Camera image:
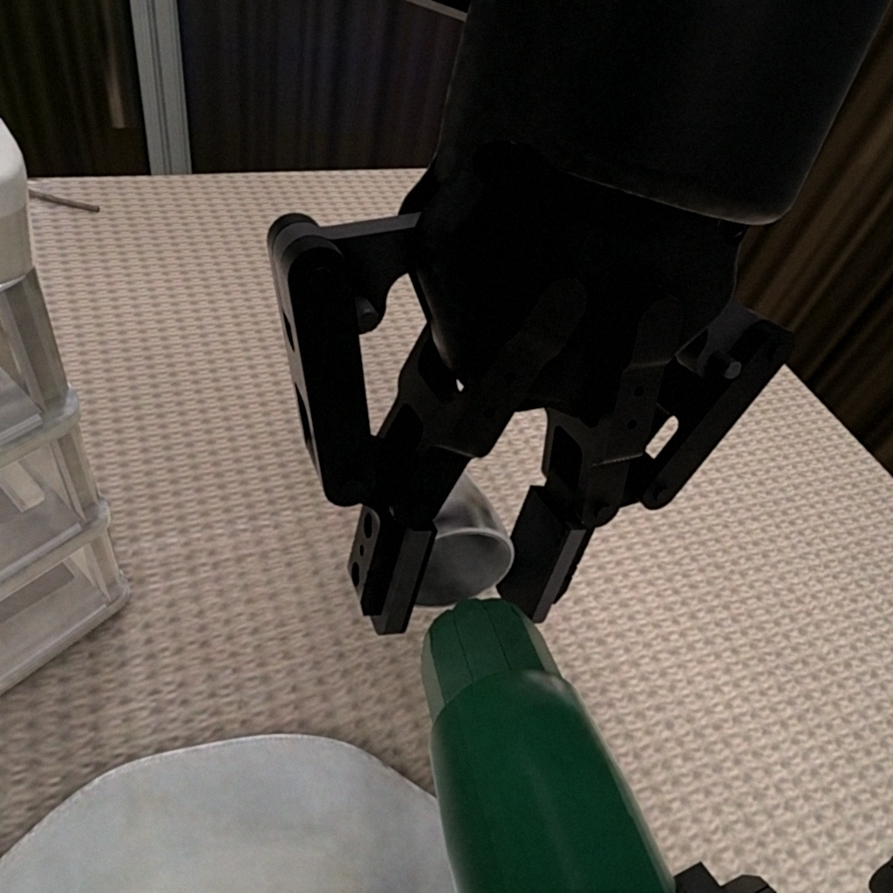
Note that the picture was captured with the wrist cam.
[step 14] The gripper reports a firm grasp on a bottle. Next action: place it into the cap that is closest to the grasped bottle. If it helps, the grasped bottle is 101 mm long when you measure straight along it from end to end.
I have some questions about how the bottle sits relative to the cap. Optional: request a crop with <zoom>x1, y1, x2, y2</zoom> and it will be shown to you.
<zoom>240, 380, 750, 890</zoom>
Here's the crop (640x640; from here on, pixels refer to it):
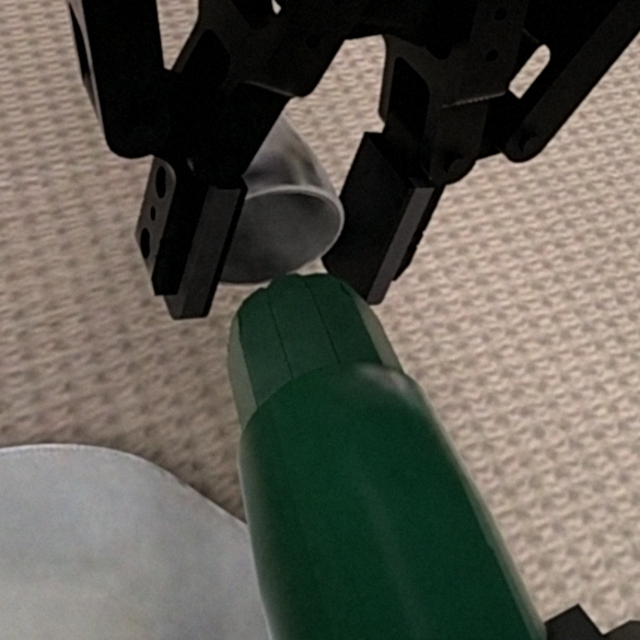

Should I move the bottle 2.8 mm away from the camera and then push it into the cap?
No. Tilt the bottle's rear end 21° away from the camera, pivoting on its leading end. Then make that move, and push it straight in.
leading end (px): [296, 327]
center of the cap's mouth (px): [266, 240]
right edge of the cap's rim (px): [336, 215]
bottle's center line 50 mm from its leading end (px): [367, 528]
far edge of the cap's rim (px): [279, 276]
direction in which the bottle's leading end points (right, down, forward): [-0.19, -0.41, 0.89]
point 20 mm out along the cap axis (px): [292, 313]
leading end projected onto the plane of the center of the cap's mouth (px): [264, 234]
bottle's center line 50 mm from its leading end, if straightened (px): [384, 574]
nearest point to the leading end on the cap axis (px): [299, 332]
